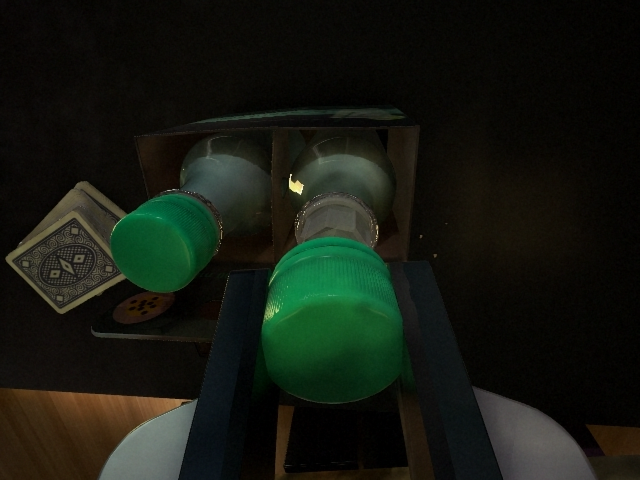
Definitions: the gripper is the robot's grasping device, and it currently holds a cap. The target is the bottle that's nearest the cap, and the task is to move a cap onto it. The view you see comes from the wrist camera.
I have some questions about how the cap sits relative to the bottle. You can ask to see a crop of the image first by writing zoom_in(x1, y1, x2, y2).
zoom_in(180, 130, 420, 370)
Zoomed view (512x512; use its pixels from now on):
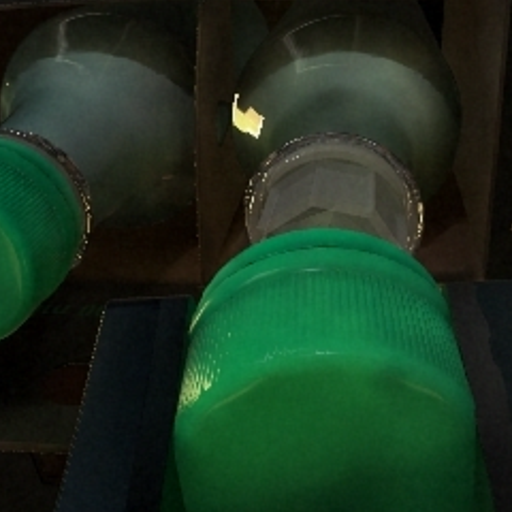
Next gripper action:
Swing the cap's tail end 6° left and 4° towards the camera, pivoting on its leading end. Move the cap 4.3 mm away from the camera. Then push it straight on.
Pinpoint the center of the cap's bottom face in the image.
(321, 339)
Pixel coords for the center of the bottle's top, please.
(326, 271)
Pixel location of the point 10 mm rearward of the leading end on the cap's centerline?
(325, 410)
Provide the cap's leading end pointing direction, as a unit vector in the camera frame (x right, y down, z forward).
[-0.01, -0.49, 0.87]
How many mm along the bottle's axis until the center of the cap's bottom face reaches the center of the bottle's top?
22.9 mm
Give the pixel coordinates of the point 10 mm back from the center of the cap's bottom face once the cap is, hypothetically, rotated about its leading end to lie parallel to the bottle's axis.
(314, 402)
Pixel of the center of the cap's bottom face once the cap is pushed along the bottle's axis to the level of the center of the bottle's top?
(333, 241)
